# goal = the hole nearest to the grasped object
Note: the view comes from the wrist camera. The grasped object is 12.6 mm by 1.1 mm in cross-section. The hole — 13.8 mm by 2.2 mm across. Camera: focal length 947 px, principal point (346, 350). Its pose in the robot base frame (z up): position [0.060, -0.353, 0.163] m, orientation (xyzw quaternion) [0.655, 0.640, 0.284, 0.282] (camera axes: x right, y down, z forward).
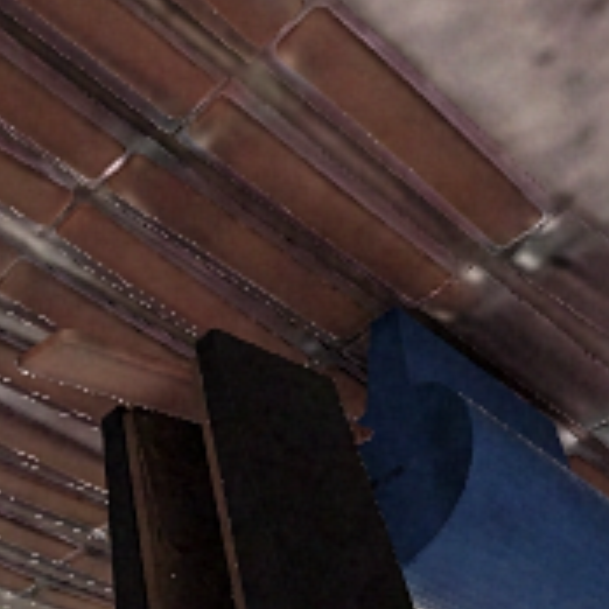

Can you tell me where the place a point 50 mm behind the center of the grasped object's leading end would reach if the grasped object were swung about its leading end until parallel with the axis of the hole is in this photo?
(116, 305)

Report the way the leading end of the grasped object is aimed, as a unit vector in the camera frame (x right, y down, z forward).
[0.63, 0.27, 0.73]

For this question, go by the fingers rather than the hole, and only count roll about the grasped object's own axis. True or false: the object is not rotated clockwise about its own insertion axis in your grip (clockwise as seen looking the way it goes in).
False

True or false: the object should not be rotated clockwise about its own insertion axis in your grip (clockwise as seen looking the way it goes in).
True

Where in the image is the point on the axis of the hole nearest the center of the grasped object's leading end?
(322, 434)

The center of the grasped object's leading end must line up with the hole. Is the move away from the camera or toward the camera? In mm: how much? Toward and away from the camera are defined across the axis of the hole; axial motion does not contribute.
Away, 10 mm

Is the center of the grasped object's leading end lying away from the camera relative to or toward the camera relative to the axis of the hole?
Toward

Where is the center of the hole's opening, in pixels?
(391, 475)

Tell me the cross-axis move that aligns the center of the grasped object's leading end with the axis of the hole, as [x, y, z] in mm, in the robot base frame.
[5.1, -5.3, -6.7]

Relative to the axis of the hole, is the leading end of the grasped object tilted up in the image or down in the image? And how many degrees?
Up, 9 degrees

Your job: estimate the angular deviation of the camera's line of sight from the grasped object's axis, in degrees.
41 degrees

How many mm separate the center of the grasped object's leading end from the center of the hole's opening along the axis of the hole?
19 mm

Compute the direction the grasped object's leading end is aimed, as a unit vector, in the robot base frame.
[0.73, 0.62, -0.30]

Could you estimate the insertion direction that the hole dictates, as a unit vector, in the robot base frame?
[0.72, 0.69, 0.00]

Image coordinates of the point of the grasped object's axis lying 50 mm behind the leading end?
(127, 376)

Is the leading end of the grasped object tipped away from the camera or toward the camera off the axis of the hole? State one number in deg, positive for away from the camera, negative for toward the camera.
15

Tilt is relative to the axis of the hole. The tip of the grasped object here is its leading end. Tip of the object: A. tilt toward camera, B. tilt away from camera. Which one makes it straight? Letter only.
A

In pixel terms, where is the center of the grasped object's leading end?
(351, 446)

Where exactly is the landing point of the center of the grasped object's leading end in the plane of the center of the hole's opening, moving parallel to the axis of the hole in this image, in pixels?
(421, 488)
